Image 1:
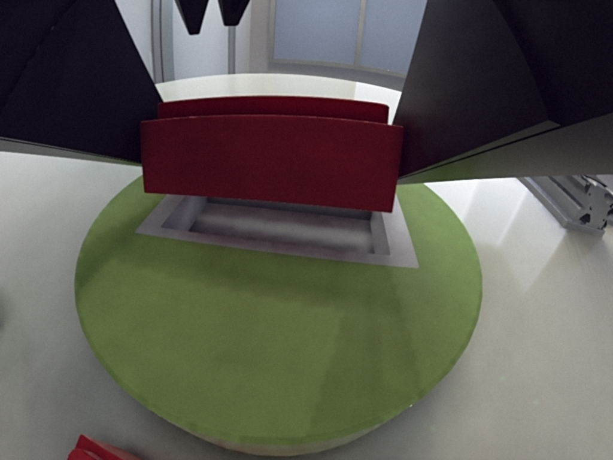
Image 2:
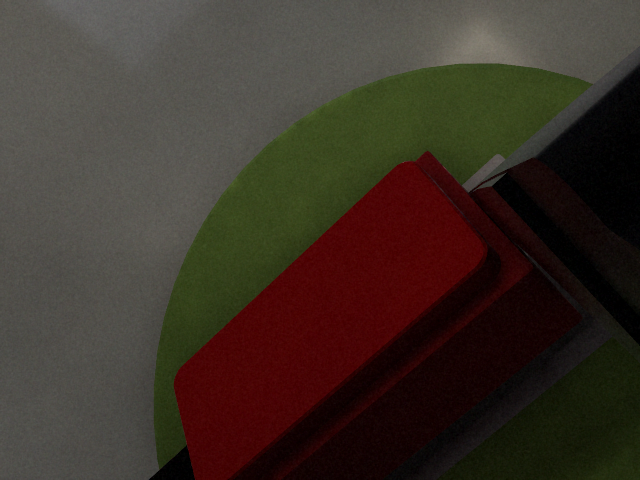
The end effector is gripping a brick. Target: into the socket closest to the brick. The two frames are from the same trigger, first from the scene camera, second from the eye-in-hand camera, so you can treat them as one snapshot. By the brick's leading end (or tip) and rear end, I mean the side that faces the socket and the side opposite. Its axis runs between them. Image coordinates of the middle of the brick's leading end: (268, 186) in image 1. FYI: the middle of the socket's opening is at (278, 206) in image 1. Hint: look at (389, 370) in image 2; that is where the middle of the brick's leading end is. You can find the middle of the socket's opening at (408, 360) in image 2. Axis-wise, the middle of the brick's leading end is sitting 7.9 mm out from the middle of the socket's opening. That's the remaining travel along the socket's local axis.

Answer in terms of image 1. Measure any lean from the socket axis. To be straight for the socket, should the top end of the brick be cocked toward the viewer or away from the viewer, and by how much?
Toward the viewer, 17°
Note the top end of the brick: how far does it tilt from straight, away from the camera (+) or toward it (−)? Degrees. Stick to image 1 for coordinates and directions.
17°
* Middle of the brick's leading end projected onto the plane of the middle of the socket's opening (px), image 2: (404, 375)
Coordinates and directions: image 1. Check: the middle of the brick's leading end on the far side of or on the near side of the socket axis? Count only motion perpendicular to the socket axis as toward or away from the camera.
Near side
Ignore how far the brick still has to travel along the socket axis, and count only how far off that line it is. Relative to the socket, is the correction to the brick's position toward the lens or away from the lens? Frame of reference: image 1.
Away from the lens
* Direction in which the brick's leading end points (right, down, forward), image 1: [-0.06, 0.93, 0.37]
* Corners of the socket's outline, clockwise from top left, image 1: (203, 175), (377, 192), (390, 255), (159, 227)
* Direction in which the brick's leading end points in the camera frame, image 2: [0.61, 0.44, 0.66]
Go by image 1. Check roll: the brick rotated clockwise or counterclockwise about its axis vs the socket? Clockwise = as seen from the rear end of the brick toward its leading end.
Clockwise
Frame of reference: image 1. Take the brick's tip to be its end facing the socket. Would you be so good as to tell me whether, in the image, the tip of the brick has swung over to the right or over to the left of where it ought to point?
It has swung 2° over to the left.
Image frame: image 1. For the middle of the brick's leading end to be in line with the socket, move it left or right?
Right
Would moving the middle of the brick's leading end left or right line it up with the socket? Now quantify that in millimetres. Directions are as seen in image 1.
Right, 2.7 mm
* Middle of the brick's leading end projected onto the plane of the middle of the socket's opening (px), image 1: (269, 209)
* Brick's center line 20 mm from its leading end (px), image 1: (271, 115)
